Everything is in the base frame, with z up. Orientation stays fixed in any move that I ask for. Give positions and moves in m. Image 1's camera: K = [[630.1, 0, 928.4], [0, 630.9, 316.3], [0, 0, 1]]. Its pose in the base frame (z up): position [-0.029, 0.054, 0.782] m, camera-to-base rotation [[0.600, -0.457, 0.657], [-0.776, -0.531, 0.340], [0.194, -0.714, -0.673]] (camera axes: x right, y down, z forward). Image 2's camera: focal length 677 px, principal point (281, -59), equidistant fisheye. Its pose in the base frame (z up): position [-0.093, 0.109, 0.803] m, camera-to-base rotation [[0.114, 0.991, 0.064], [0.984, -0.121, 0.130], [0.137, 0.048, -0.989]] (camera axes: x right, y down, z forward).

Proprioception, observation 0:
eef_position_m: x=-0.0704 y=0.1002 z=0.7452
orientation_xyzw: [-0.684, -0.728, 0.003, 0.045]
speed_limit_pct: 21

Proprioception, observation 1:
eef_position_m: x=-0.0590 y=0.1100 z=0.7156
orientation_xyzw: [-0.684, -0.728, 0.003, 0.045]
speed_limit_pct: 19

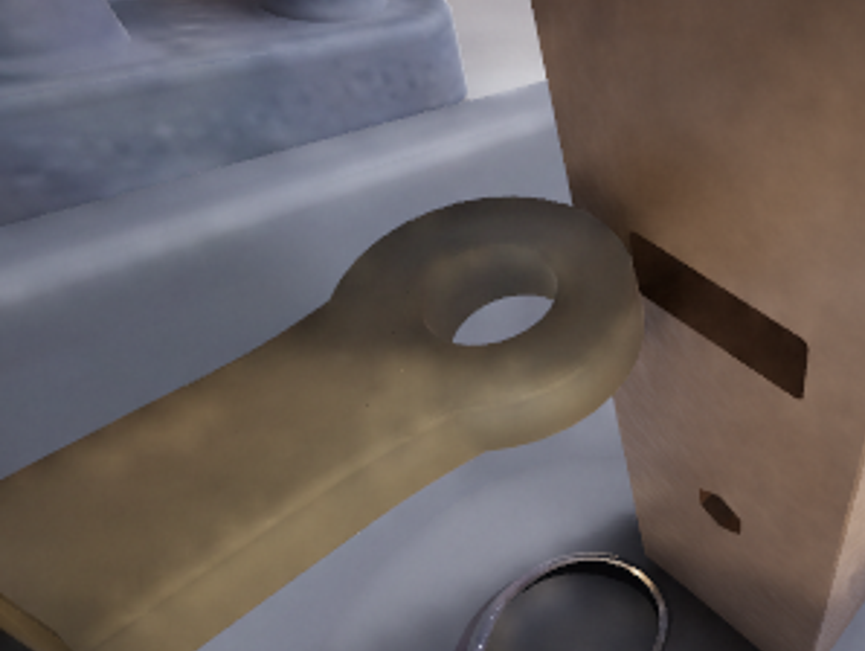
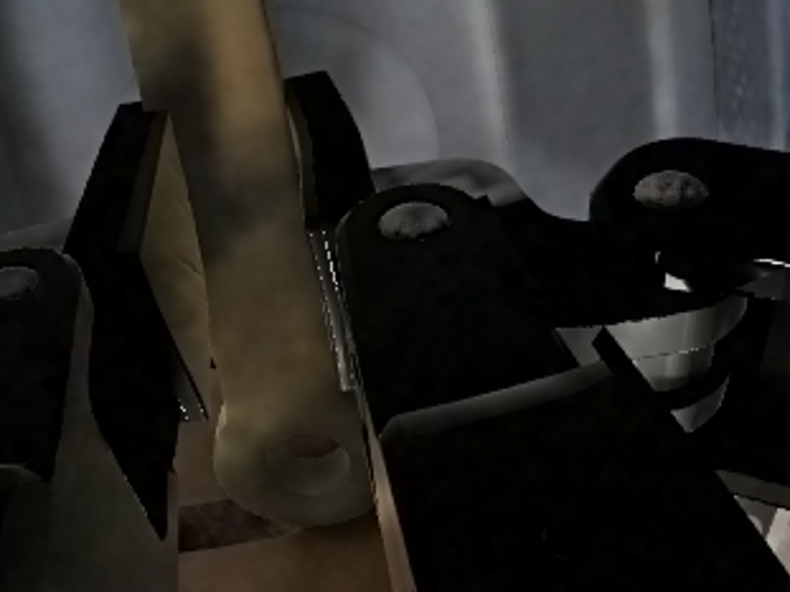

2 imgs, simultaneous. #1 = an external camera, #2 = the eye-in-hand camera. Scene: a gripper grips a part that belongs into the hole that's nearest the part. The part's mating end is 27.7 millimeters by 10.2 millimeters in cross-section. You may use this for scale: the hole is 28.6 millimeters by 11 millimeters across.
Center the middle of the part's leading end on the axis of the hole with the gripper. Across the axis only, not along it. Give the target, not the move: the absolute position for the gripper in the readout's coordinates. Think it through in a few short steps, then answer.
Now at x=-0.0590 y=0.1100 z=0.7156
Move by x=0.0016 y=-0.0148 z=-0.0034
x: -0.0590 + 0.0016 = -0.0574
y: 0.1100 - 0.0148 = 0.0952
z: 0.7156 - 0.0034 = 0.7122
=> x=-0.0574 y=0.0952 z=0.7122
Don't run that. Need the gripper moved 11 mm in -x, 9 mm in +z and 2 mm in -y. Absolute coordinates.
x=-0.0700 y=0.1080 z=0.7246
